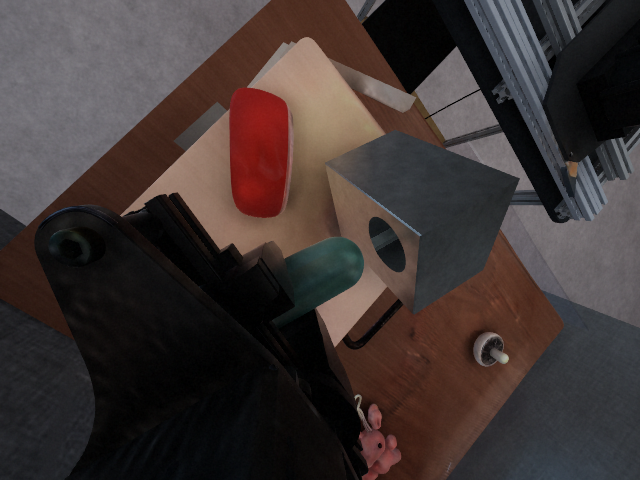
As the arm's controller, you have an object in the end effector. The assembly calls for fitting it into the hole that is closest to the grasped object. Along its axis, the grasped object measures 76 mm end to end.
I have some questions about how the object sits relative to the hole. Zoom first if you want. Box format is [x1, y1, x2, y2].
[290, 170, 450, 330]
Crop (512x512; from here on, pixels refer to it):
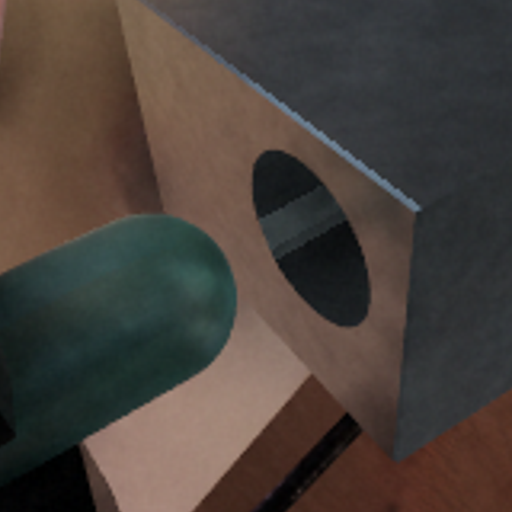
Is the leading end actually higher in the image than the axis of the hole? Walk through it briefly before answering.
Leading end at [226, 257], hole at [305, 240]
Gap along the axis ≈ 11.7 mm
Pushed straight in, it lands at [298, 217]
Its miss has a component of 24.1 px toward the top of the picture
Scale that way ≈ 7.39 px/mm
Offset = 24.1 / 7.39 = 3.3 mm
So: Yes
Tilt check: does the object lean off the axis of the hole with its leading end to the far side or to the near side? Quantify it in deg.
Near side, 13°
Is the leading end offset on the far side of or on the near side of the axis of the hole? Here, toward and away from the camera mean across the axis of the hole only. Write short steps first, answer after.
Leading end at [226, 257], hole at [305, 240]
Gap along the axis ≈ 11.7 mm
Pushed straight in, it lands at [298, 217]
Its miss has a component of 5.8 px to the near side
Scale that way ≈ 2.95 px/mm
Offset = 5.8 / 2.95 = 2.0 mm
So: Near side
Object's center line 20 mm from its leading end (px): [94, 329]
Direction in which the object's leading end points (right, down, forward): [0.88, -0.48, -0.03]
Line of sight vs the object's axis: 85°
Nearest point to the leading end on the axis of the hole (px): [234, 281]
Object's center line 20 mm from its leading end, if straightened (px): [95, 330]
